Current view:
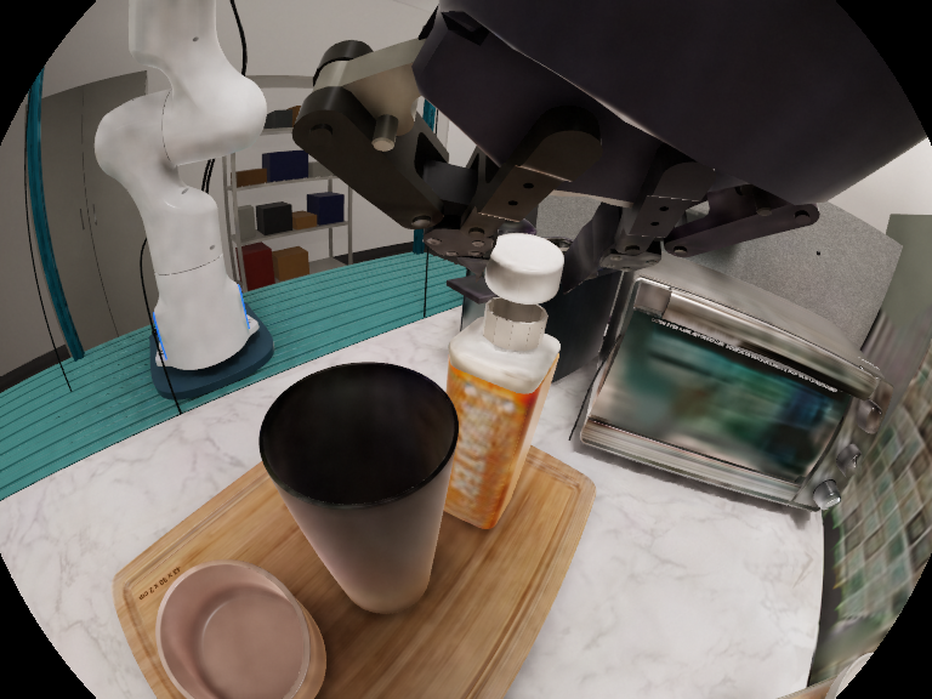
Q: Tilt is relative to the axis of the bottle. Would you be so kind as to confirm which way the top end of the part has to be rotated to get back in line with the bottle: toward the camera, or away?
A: Away
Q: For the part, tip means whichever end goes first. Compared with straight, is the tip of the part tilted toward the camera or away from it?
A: The tip is tilted 14.8° away from the camera.
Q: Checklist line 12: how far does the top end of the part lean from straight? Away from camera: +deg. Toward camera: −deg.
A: -14.8°
